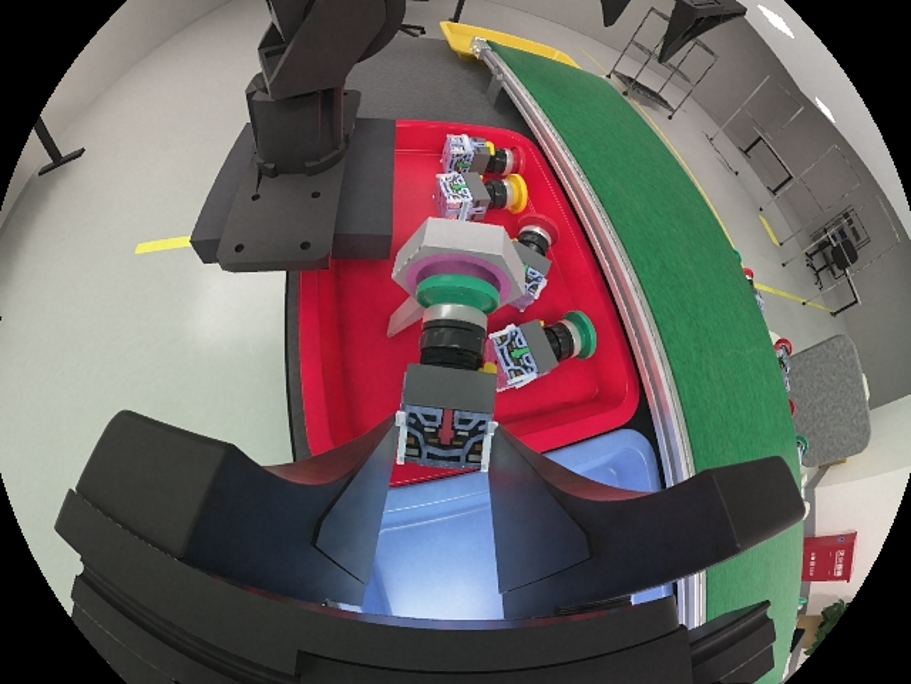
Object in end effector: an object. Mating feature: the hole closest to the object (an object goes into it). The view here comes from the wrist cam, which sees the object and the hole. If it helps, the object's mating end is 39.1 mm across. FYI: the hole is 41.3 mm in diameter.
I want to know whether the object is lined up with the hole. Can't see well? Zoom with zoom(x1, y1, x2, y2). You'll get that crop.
zoom(320, 190, 620, 490)
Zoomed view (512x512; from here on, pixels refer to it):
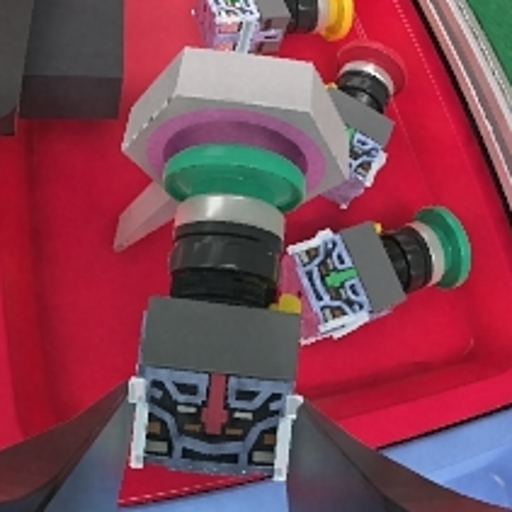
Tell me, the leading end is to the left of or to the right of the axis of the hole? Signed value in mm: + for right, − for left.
0
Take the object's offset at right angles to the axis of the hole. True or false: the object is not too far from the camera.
True
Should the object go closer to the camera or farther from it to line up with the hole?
Farther
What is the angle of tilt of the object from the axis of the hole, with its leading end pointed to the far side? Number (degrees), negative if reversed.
-8
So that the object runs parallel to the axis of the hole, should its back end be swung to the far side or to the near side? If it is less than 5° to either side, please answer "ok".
Near side
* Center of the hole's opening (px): [234, 164]
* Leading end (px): [236, 167]
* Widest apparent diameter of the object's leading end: 128 px
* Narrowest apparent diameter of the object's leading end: 52 px
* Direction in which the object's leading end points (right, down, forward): [0.10, -0.96, 0.25]
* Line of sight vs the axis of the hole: 57°
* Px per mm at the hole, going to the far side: 1.9
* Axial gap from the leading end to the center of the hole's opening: 3 mm
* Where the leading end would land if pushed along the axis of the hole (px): [237, 158]
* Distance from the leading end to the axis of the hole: 3 mm
